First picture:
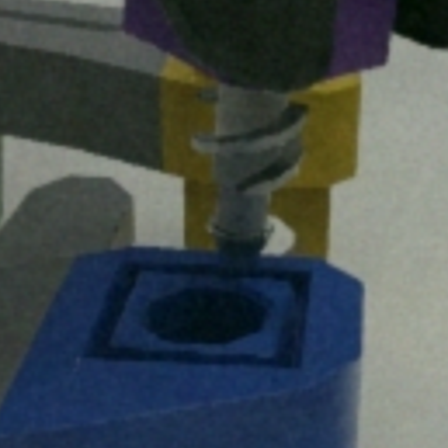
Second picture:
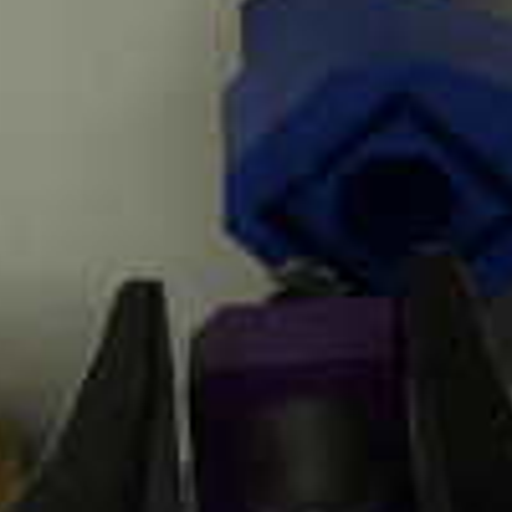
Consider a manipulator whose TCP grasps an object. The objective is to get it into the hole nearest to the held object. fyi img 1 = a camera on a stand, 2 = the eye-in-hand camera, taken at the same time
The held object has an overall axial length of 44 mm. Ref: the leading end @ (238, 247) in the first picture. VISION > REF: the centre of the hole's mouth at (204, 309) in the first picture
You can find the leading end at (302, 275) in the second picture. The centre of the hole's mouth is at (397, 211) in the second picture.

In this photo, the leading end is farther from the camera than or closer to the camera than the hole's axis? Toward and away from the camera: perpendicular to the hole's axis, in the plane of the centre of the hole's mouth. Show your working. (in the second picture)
The second picture: leading end at (302, 275), hole at (397, 211)
The first picture: leading end at (238, 247), hole at (204, 309)
Let g be the gap along the axis, d the offset away from the second picture's camera, and s the offset to the right in the second picture
s ≈ -10.2 mm
In the second picture it looks 4.8 mm out along the axis: 0.54 g + 0.84 d + 0.04 s = 4.8
In the first picture it looks 6.7 mm out along the axis: 0.88 g + 0.34 d - 0.34 s = 6.7
Solving: g = 1.7 mm, d = 5.1 mm
Answer: farther
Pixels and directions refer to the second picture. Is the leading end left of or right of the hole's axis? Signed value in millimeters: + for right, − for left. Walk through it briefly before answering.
Leading end at (302, 275), hole at (397, 211)
Gap along the axis ≈ 1.7 mm
Pushed straight in, it lands at (301, 266)
Its miss has a component of 102.0 px left
Scale that way ≈ 10.03 px/mm
Offset = 102.0 / 10.03 = 10.2 mm
Answer: -10.2
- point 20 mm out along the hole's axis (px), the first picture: (202, 121)
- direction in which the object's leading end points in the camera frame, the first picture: [-0.18, 0.85, 0.50]
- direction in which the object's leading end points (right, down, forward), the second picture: [0.04, -0.49, 0.87]
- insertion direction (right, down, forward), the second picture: [0.02, -0.57, 0.82]
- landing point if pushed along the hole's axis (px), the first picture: (238, 262)
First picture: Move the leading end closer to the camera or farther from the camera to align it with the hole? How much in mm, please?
closer, 10.8 mm
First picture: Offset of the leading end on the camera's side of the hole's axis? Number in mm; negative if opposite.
-10.8
